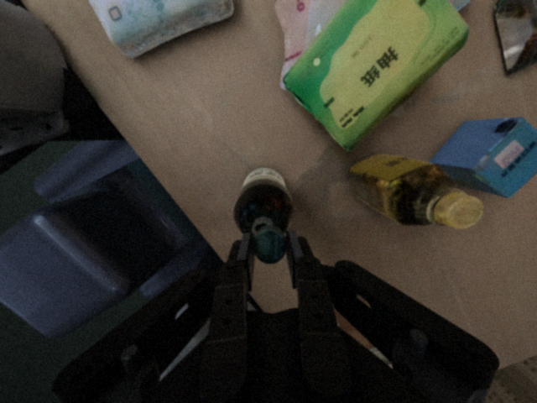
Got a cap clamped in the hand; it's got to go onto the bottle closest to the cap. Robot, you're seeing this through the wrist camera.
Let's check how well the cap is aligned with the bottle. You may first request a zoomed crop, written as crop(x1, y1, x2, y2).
crop(230, 190, 330, 290)
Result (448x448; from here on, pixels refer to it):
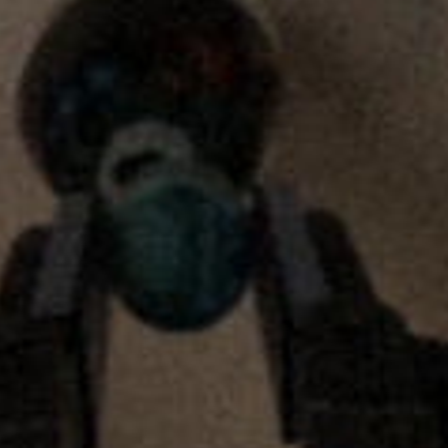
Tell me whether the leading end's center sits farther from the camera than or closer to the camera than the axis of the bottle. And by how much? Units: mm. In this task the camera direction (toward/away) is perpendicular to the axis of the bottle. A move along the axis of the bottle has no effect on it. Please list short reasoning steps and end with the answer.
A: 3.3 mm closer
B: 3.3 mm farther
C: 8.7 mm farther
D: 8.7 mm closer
Leading end at [178, 228], bottle at [149, 189]
Gap along the axis ≈ 21.7 mm
Pushed straight on, it lands at [176, 173]
Its miss has a component of 15.9 px closer to the camera
Scale that way ≈ 4.81 px/mm
Offset = 15.9 / 4.81 = 3.3 mm
So: A
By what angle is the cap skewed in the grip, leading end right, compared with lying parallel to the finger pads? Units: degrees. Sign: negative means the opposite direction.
1
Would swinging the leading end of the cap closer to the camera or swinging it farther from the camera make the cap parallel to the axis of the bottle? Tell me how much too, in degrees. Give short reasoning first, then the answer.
Leading end at [178, 228]
10 mm back along its center line: [178, 246]
If it were straight, that would be at [180, 258]
The difference has a component of 11.4 px closer to the camera
At about 5.69 px/mm, that's 11.4 / 5.69 = 2.0 mm
Its back end leans asin(2.0 / 10) = 12° that way, so its leading end points farther from the camera
So: Closer, 12°
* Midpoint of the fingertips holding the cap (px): [180, 259]
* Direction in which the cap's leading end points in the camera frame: [0.01, -0.10, 0.99]
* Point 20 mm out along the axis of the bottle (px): [148, 241]
